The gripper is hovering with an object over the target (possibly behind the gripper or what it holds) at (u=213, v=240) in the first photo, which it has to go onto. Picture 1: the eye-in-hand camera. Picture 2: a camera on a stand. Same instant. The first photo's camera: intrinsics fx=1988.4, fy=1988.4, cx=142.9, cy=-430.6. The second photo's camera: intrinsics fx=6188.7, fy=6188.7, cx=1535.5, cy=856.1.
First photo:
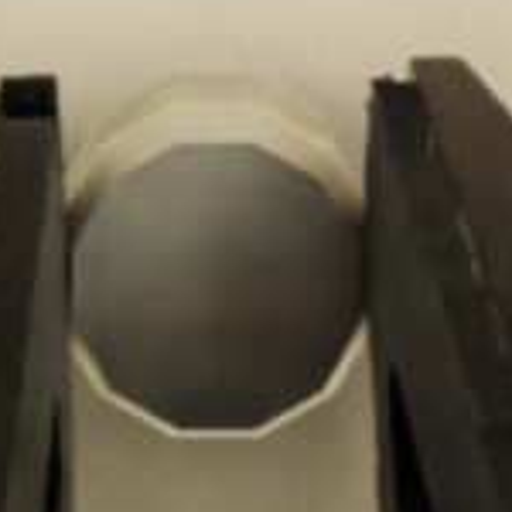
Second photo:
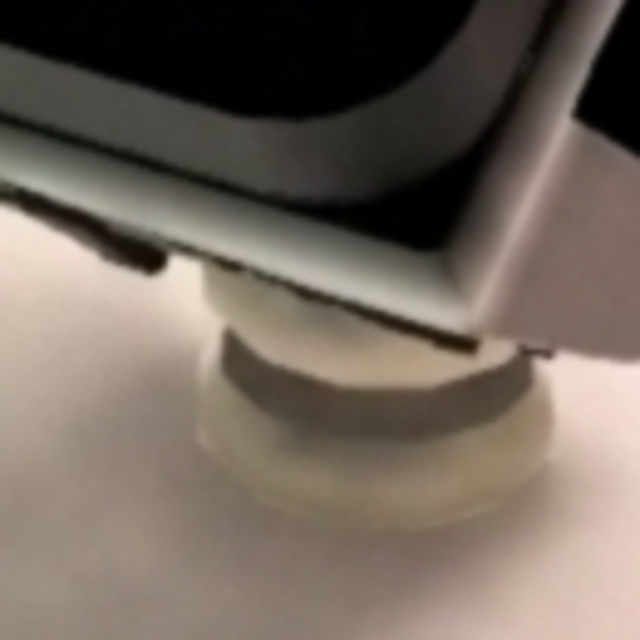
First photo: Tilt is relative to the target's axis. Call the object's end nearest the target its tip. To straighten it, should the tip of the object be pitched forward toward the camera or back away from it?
The tip should be pitched back away from the camera.
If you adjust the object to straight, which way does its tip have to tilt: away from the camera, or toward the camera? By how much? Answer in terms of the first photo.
Away from the camera, 3.7 degrees
